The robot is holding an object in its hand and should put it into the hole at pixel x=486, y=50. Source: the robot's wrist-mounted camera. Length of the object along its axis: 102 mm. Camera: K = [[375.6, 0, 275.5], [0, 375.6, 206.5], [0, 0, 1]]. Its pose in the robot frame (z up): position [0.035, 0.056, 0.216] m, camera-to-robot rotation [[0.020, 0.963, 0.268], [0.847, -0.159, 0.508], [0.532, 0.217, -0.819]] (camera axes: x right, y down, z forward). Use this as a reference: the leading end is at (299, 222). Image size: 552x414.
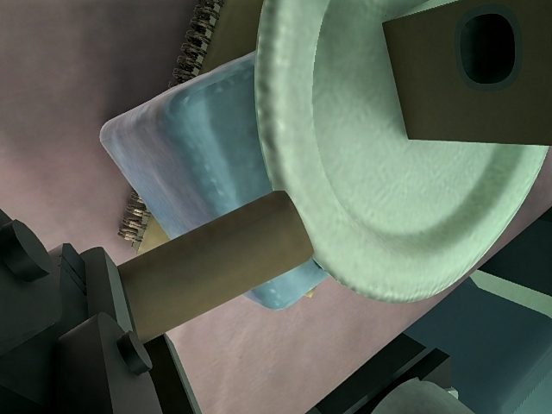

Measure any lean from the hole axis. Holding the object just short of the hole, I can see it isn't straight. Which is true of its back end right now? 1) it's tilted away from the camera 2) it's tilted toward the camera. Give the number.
1
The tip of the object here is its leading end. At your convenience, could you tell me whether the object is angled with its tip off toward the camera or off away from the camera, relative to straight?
Toward
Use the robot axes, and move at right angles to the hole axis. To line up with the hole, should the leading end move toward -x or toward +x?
-x
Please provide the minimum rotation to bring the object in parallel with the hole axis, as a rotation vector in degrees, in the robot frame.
[-17, -7, -2]
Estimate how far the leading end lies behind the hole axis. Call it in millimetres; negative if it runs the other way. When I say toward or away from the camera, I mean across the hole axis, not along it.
0
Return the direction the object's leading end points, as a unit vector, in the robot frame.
[-0.38, 0.87, 0.32]
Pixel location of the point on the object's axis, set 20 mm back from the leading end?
(220, 260)
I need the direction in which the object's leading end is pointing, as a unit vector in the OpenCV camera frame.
[0.90, -0.43, 0.07]
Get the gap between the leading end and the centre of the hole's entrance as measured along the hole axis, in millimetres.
87
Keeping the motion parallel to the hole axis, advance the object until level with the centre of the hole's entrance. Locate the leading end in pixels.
(506, 79)
